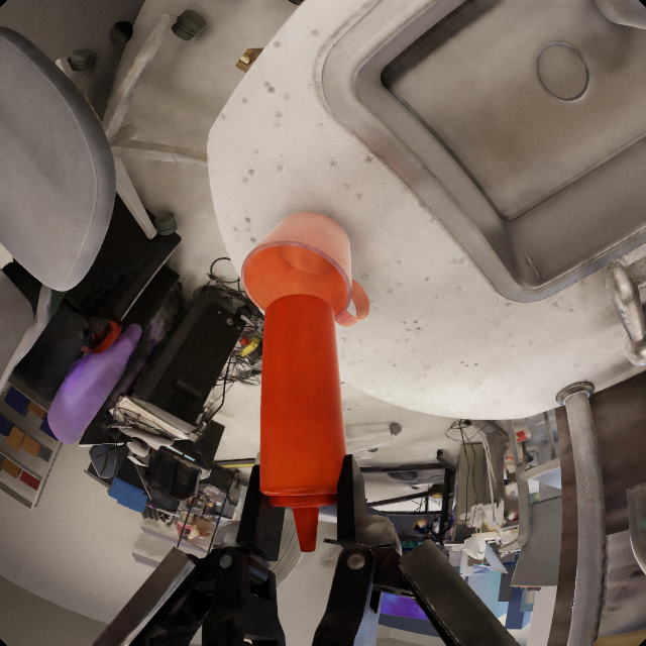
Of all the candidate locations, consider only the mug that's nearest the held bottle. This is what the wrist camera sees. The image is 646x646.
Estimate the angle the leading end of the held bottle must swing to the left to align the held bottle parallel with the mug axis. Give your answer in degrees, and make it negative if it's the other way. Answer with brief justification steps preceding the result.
Leading end at (299, 311)
50 mm back along its center line: (301, 411)
If it were straight, that would be at (268, 402)
The difference has a component of 34.9 px to the right
At about 2.46 px/mm, that's 34.9 / 2.46 = 14.2 mm
Its rear end leans asin(14.2 / 50) = 16° that way, so its leading end points to the left
Answer: -16
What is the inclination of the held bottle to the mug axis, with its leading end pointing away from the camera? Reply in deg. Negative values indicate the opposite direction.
-3
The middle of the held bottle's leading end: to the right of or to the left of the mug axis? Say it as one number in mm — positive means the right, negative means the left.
6.1
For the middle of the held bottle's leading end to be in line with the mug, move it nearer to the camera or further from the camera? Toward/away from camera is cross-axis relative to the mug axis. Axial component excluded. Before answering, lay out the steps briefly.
Leading end at (299, 311), mug at (294, 289)
Gap along the axis ≈ 8.8 mm
Pushed straight in, it lands at (303, 298)
Its miss has a component of 5.4 px further from the camera
Scale that way ≈ 1.36 px/mm
Offset = 5.4 / 1.36 = 4.0 mm
Answer: Nearer
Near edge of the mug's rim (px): (307, 250)
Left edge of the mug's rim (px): (244, 271)
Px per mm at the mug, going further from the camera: 1.4
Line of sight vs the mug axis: 47 degrees
